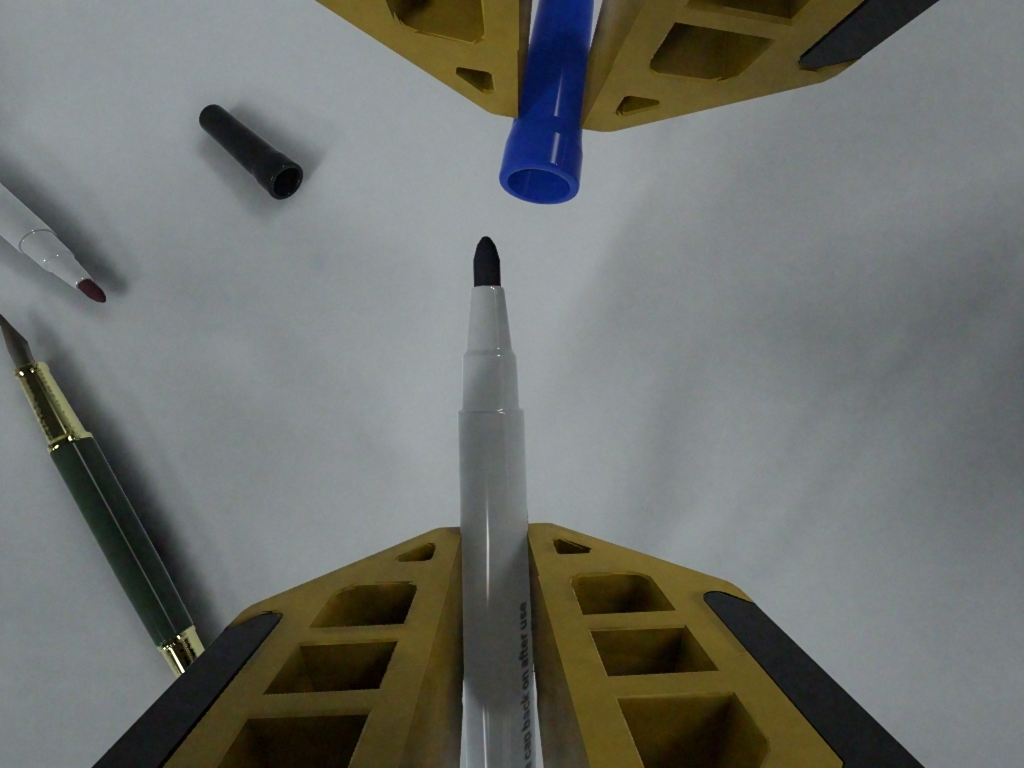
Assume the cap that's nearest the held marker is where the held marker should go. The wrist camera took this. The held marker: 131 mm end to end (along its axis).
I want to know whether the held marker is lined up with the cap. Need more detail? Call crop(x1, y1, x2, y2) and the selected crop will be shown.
crop(350, 30, 710, 390)
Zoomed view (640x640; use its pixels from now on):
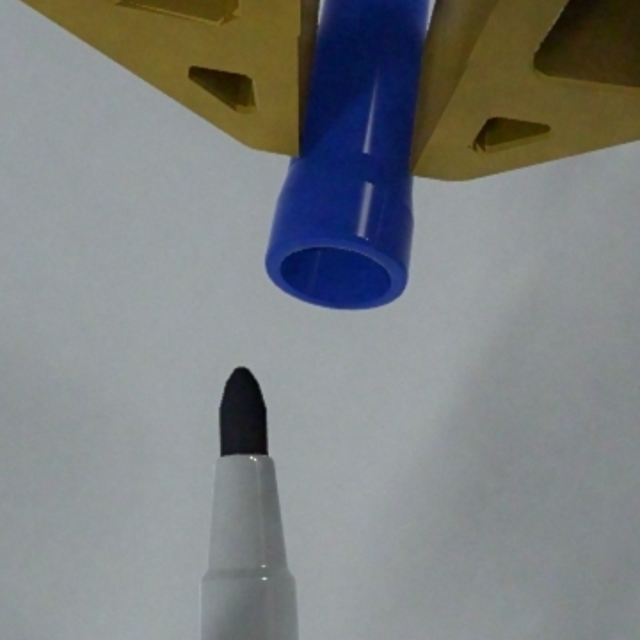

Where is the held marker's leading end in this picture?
(241, 367)

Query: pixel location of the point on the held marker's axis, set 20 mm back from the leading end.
(247, 579)

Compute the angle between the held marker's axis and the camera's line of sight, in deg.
75.8°

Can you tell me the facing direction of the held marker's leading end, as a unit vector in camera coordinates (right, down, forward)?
[-0.03, -1.00, -0.04]

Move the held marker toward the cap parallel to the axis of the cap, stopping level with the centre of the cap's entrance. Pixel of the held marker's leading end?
(258, 263)

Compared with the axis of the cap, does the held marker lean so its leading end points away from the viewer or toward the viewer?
Toward

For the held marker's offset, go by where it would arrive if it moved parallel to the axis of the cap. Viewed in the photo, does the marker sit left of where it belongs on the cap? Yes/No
Yes

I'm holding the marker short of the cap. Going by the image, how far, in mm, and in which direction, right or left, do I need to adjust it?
8 mm, right

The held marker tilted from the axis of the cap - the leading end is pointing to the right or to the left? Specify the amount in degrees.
Left, 10.6°
